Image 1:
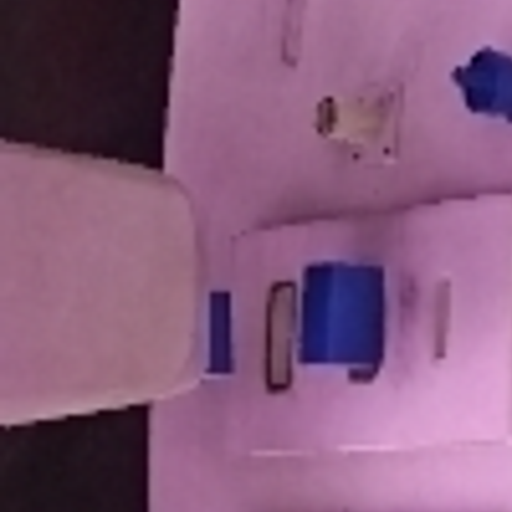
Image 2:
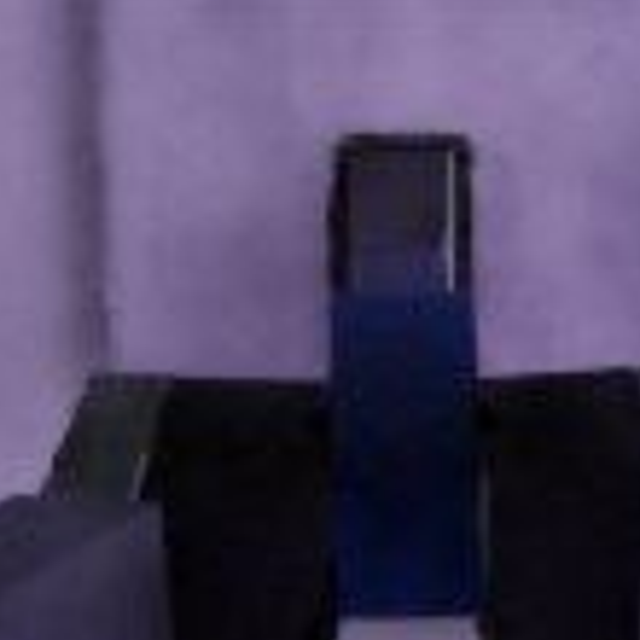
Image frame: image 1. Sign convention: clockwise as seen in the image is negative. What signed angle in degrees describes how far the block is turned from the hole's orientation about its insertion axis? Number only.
3
